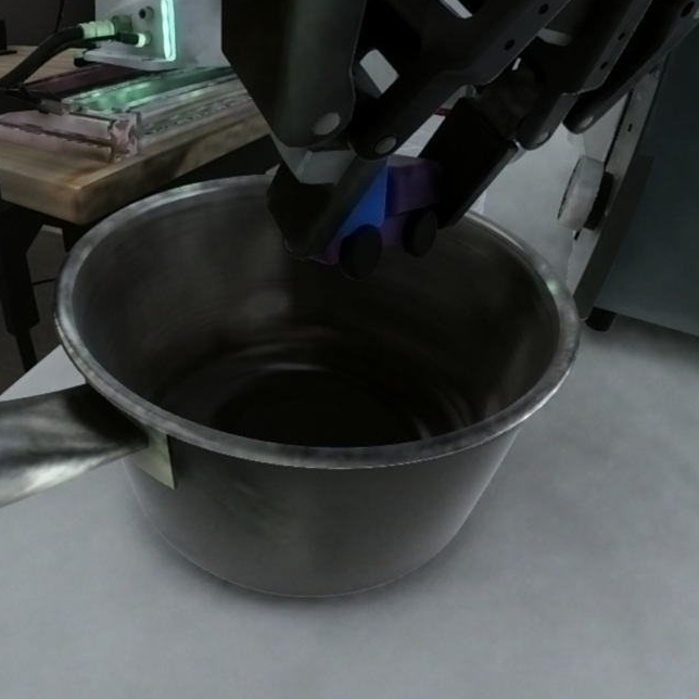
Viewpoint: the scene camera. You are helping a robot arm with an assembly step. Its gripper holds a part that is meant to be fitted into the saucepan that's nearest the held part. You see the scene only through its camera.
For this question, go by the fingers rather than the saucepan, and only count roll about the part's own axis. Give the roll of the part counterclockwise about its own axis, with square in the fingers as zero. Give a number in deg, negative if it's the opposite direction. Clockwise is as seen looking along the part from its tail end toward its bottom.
+9

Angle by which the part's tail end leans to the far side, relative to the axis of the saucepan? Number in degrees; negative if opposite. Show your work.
Bottom at [361, 257]
10 mm back along its center line: [363, 224]
If it were straight, that would be at [364, 226]
The difference has a component of 2.3 px to the far side
At about 1.45 px/mm, that's 2.3 / 1.45 = 1.6 mm
Its tail end leans asin(1.6 / 10) = 9° that way, so its bottom points to the near side
Answer: +9

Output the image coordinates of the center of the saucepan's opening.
[320, 262]

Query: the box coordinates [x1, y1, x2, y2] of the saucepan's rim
[67, 177, 565, 444]

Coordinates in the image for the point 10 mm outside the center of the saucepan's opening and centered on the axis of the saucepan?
[323, 232]

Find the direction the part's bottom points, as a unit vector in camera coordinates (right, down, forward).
[-0.02, 0.94, 0.33]

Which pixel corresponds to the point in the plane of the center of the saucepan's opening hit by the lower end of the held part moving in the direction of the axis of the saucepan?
[360, 268]

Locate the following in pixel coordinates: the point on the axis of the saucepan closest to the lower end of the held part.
[321, 252]
